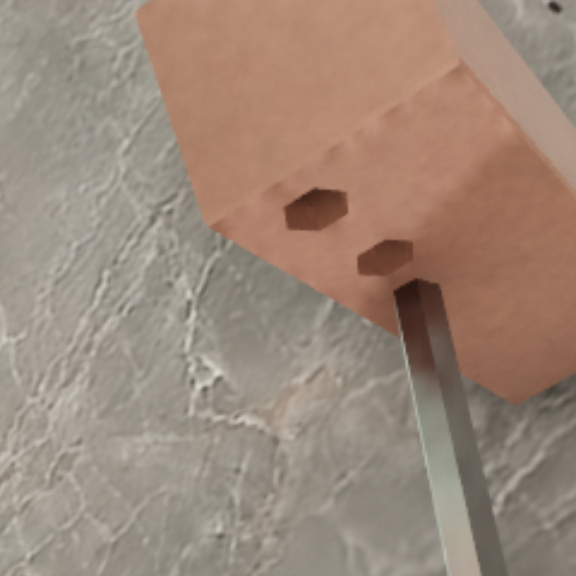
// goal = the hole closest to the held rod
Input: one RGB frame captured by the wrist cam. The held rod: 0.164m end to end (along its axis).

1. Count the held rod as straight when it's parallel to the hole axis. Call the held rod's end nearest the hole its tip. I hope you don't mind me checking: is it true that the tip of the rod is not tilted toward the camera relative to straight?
Yes

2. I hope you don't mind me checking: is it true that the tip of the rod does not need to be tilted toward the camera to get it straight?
No

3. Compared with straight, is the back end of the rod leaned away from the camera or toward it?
Toward the camera

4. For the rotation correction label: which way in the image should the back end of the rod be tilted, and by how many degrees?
Right, 7°

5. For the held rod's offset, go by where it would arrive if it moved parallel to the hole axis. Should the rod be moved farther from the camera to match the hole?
No

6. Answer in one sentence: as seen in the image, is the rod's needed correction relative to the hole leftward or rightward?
Its needed correction is leftward.

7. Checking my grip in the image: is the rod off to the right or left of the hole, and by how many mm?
Right, 1 mm

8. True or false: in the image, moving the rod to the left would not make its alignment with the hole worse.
True
